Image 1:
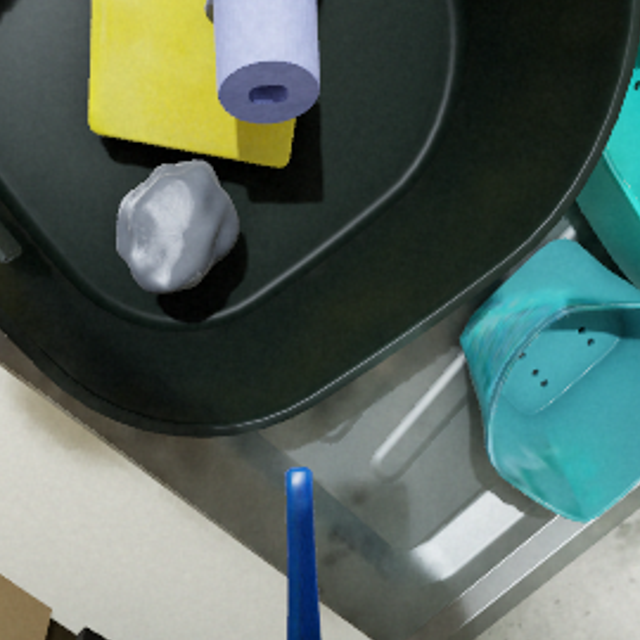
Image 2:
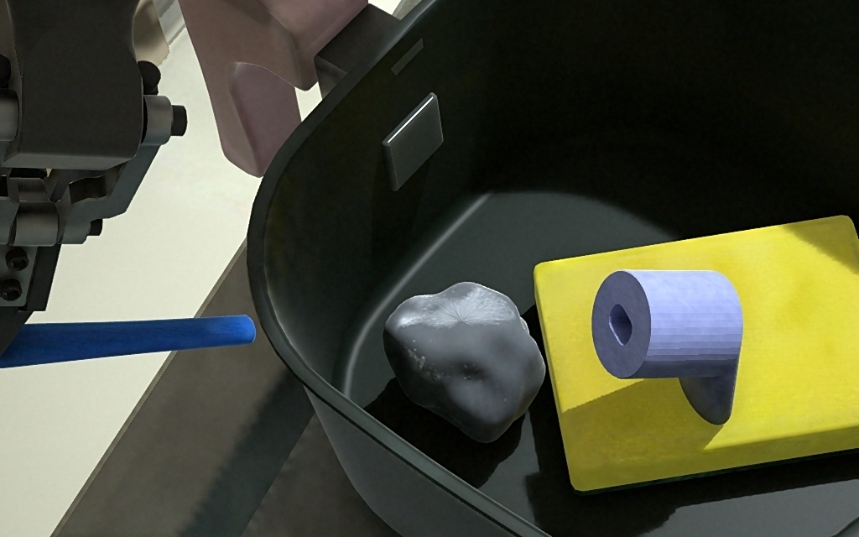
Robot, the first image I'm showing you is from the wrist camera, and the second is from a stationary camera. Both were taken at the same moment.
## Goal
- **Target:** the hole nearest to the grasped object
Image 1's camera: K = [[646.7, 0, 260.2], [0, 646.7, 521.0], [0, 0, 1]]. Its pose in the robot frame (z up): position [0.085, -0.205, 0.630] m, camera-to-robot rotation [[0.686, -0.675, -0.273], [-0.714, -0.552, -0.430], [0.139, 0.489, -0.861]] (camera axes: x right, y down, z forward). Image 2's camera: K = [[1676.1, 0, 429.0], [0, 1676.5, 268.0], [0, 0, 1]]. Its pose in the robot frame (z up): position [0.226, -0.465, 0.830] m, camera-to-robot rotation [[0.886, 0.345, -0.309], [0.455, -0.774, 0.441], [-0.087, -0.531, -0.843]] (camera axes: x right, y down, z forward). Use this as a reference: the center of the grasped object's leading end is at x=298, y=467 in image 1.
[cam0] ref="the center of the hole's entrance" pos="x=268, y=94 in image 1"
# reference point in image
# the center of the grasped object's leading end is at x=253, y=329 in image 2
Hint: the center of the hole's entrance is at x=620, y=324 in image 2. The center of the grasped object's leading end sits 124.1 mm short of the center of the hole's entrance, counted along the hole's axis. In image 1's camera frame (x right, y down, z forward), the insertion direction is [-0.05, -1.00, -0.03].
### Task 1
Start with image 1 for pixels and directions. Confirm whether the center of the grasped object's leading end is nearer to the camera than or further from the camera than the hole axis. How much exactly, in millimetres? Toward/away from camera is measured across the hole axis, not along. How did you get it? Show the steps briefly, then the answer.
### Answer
Image 1: leading end at x=298, y=467, hole at x=268, y=94
Image 2: leading end at x=253, y=329, hole at x=620, y=324
Let g be the gap along the axis, d the offset away from image 1's camera, and s the offset to the right in image 1
s ≈ 4.3 mm
In image 1 it looks 104.0 mm out along the axis: 0.85 g + 0.52 d - 0.01 s = 104.0
In image 2 it looks 0.4 mm across the axis (down is positive): 0.71 d + 0.71 s = 0.4
Solving: g = 124.7 mm, d = -3.7 mm
Answer: 3.7 mm nearer

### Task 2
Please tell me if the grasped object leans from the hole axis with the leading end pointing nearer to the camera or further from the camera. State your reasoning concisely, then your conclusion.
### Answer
If it were straight, the grasped object would be seen about 87° from end-on
It's seen about 92° from end-on
Its tail end leans 92 - 87 = 5° further from the camera, so its leading end points nearer to the camera
Answer: Nearer
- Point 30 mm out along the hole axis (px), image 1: x=272, y=186
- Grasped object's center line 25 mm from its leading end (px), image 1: x=301, y=541
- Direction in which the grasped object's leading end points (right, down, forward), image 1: [-0.05, -0.99, -0.12]
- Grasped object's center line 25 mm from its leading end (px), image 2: x=164, y=335
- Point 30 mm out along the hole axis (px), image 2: x=537, y=325
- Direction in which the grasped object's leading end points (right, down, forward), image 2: [0.92, -0.05, 0.40]
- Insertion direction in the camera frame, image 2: [0.89, 0.01, 0.46]
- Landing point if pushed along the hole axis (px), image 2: x=630, y=325
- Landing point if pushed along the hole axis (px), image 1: x=281, y=86
